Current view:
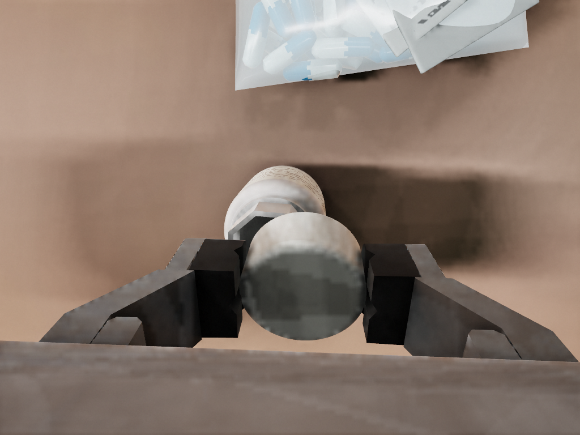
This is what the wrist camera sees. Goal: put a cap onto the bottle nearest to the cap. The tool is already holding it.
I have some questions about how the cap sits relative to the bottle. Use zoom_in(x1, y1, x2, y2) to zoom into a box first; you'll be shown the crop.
zoom_in(110, 120, 390, 400)
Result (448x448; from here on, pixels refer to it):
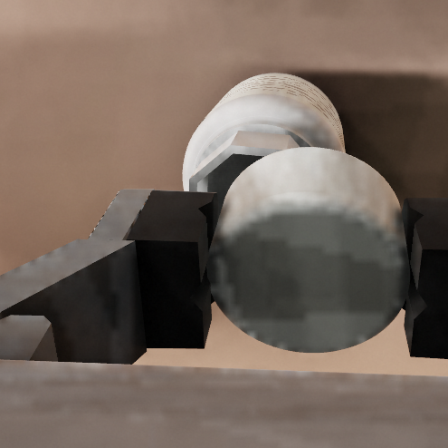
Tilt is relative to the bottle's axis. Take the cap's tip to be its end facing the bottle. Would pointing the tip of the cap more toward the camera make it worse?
Yes
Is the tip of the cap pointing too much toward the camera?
Yes
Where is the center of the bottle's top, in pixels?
(253, 211)
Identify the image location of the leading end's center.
(311, 225)
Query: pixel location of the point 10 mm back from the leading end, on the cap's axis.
(308, 265)
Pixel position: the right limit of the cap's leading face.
(400, 240)
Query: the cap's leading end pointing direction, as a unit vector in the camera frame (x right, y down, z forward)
[0.08, -0.50, 0.86]
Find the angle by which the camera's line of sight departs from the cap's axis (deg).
36.3
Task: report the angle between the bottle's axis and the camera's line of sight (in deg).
21.8
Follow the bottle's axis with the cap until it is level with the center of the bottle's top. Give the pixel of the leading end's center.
(311, 215)
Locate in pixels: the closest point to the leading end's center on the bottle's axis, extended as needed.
(251, 220)
